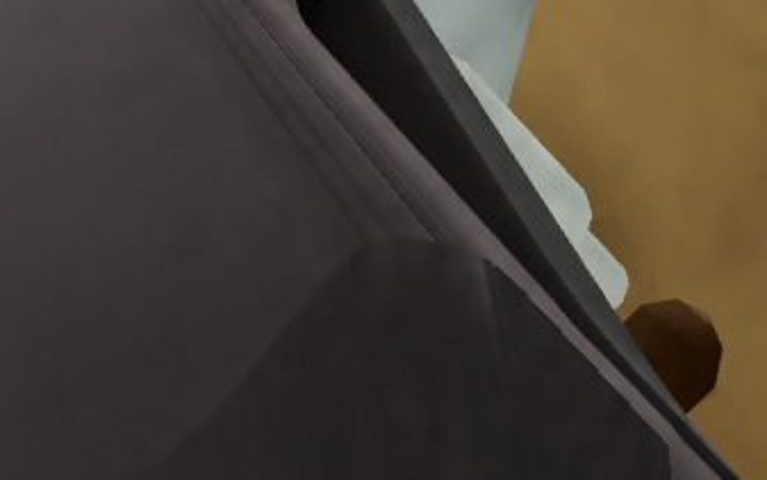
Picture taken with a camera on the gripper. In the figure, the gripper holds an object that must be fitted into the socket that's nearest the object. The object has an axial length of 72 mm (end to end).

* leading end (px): (607, 294)
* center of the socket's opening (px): (663, 358)
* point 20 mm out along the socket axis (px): (512, 244)
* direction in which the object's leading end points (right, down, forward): [0.54, 0.63, 0.56]
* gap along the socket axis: 6.7 mm
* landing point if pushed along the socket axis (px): (653, 330)
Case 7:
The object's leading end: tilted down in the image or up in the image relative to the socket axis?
down
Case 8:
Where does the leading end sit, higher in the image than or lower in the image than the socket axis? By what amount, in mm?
higher, 1.7 mm
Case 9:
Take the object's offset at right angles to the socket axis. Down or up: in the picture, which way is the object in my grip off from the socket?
up
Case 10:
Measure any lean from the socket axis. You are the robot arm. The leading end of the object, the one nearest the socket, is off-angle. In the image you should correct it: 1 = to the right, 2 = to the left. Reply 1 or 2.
2
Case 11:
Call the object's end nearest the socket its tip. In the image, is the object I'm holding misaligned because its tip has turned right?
Yes
